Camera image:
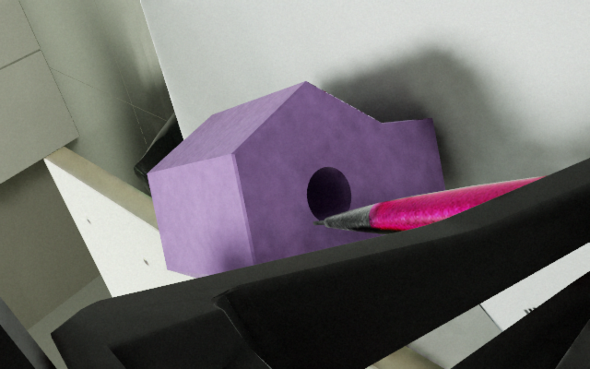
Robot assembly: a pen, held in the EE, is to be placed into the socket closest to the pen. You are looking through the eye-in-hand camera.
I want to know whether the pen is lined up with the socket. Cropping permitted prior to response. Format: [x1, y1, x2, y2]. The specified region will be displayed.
[210, 120, 430, 340]
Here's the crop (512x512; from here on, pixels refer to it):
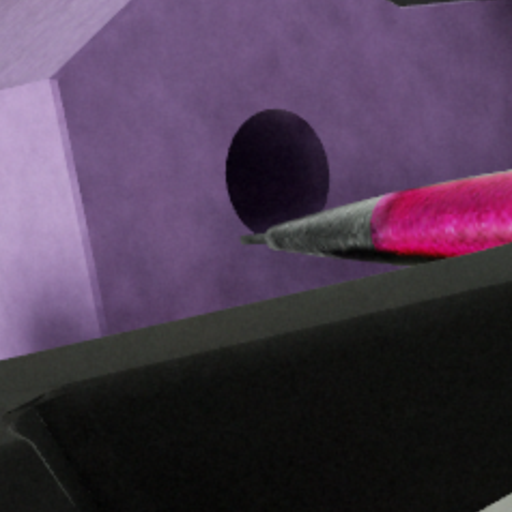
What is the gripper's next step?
Shift the pen 6.3 mm toward the top of the picture and 5.7 mm to the far side. Then guide it straight in.
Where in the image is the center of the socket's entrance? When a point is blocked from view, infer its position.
(279, 175)
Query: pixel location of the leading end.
(243, 240)
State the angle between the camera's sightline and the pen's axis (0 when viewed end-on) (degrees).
39 degrees
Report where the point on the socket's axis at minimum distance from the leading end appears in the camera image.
(284, 174)
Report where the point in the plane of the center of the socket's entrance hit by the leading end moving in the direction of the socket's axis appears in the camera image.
(238, 240)
